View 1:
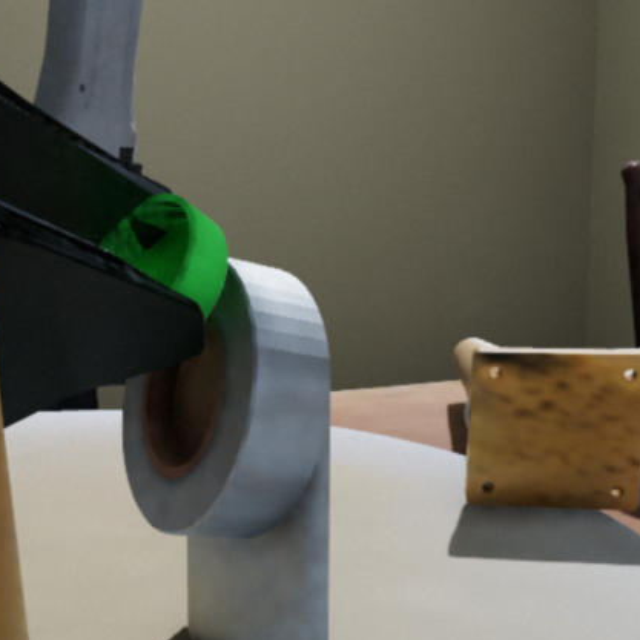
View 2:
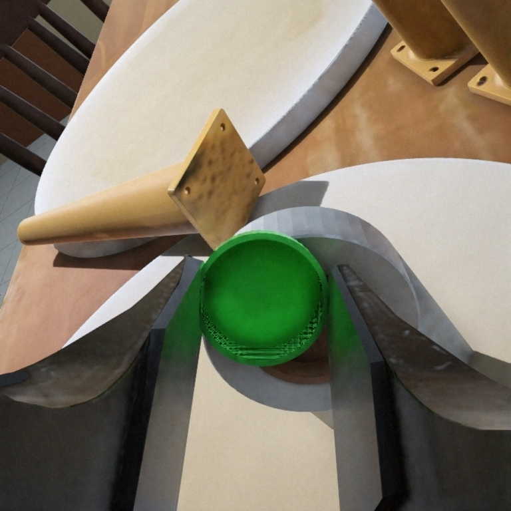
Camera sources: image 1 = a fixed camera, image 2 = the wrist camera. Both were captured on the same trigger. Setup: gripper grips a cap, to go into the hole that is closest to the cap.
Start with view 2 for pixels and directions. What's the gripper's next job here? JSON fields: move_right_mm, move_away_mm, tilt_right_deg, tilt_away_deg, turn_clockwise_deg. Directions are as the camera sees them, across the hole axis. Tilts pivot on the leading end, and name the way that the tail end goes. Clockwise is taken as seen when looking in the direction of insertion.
{"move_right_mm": 12.6, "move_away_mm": 18.6, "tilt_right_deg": -2, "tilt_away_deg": 20, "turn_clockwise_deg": 0}
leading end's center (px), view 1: (175, 286)
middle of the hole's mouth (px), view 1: (179, 390)
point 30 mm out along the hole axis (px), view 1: (49, 372)
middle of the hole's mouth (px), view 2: (310, 332)
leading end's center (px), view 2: (261, 290)
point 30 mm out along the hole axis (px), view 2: (320, 406)
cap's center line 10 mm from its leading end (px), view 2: (261, 299)
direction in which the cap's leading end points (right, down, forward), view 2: [-0.01, -0.15, 0.99]
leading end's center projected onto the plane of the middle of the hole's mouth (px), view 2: (260, 280)
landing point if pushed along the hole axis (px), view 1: (197, 291)
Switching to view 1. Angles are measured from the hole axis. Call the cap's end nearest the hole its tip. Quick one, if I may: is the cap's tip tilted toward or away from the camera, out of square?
Away
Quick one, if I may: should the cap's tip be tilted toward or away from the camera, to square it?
Toward
